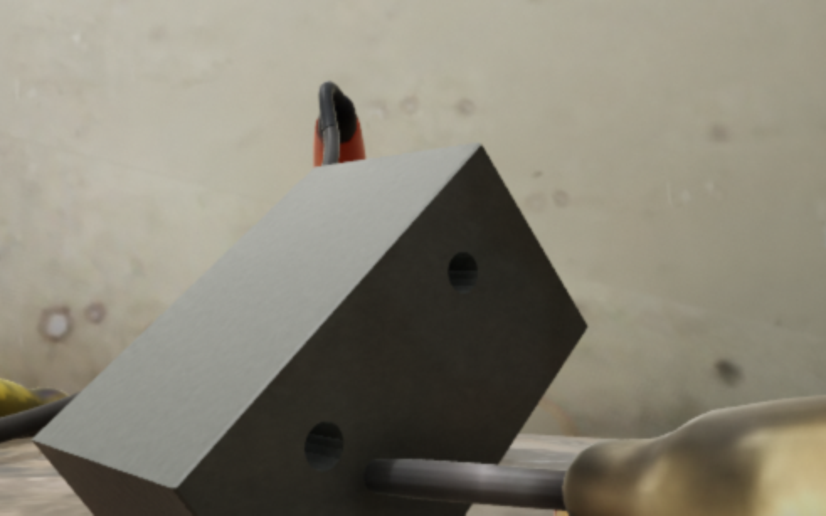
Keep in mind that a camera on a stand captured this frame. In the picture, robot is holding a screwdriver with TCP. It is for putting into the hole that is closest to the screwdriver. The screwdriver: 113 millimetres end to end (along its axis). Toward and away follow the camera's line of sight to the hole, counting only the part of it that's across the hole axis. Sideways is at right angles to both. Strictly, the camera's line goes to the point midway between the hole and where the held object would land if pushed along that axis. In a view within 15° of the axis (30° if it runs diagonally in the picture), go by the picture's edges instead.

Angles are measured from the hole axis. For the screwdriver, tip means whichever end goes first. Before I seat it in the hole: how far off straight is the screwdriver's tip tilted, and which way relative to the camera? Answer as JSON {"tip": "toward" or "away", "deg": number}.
{"tip": "away", "deg": 4}
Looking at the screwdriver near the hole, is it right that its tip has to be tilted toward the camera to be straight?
Yes
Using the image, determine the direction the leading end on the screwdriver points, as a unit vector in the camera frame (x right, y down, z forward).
[-0.60, 0.24, 0.76]
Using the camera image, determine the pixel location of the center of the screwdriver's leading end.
[372, 475]
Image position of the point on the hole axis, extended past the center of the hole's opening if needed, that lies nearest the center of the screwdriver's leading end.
[328, 446]
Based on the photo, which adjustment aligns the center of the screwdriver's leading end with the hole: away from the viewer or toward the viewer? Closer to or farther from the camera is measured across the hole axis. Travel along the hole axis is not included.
toward
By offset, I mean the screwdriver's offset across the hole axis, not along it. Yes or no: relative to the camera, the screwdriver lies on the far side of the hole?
Yes
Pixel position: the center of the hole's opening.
[324, 445]
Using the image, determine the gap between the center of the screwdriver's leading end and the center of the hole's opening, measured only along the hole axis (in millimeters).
0.8
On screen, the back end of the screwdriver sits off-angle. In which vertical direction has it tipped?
Up
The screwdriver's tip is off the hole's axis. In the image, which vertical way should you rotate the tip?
Up
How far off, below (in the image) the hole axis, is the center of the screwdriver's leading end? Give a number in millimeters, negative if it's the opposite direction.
2.3
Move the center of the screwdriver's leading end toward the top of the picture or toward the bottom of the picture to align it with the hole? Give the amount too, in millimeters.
2.3 mm up
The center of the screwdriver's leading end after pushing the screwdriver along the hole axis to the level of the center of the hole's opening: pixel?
[368, 474]
